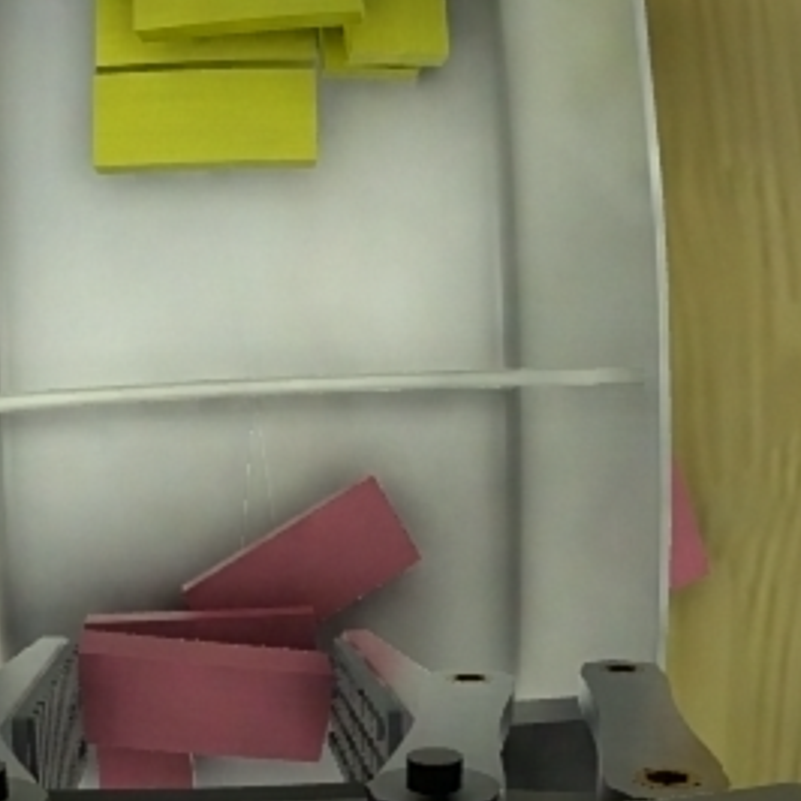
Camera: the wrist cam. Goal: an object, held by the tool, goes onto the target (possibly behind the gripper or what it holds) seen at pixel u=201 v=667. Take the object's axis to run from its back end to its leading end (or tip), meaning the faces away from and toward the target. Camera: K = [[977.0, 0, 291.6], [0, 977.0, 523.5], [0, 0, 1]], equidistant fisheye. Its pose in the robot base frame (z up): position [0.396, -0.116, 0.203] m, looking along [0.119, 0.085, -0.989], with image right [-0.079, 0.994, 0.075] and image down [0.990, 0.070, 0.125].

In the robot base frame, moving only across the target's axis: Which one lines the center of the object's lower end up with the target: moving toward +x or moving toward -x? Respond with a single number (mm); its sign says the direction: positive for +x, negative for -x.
0.0
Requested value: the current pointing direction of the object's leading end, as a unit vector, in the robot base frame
[-0.31, -0.04, -0.95]
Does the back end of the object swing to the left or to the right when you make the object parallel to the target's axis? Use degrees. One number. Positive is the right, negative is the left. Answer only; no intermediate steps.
-2
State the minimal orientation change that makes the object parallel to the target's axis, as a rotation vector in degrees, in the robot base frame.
[2, -18, 0]
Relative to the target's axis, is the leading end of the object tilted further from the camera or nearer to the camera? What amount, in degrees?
nearer, 18°
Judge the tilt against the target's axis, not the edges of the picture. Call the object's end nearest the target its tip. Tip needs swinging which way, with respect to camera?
Away from the camera.
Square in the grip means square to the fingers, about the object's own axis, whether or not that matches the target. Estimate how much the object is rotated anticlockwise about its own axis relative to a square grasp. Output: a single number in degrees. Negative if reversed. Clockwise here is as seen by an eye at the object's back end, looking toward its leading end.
-8
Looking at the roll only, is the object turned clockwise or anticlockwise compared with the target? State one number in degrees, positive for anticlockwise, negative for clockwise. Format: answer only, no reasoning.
-9
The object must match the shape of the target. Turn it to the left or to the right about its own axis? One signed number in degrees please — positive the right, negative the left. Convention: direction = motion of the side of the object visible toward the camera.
-9
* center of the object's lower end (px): (203, 687)
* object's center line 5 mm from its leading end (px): (203, 703)
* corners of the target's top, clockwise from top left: (82, 621), (316, 612), (319, 711), (90, 721)
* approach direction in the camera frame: [-0.08, -0.12, 0.99]
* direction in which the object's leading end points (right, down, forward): [-0.09, -0.43, 0.90]
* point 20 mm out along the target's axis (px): (200, 698)
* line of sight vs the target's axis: 16°
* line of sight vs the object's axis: 35°
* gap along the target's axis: 13.2 mm
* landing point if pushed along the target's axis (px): (204, 667)
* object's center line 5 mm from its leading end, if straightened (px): (202, 695)
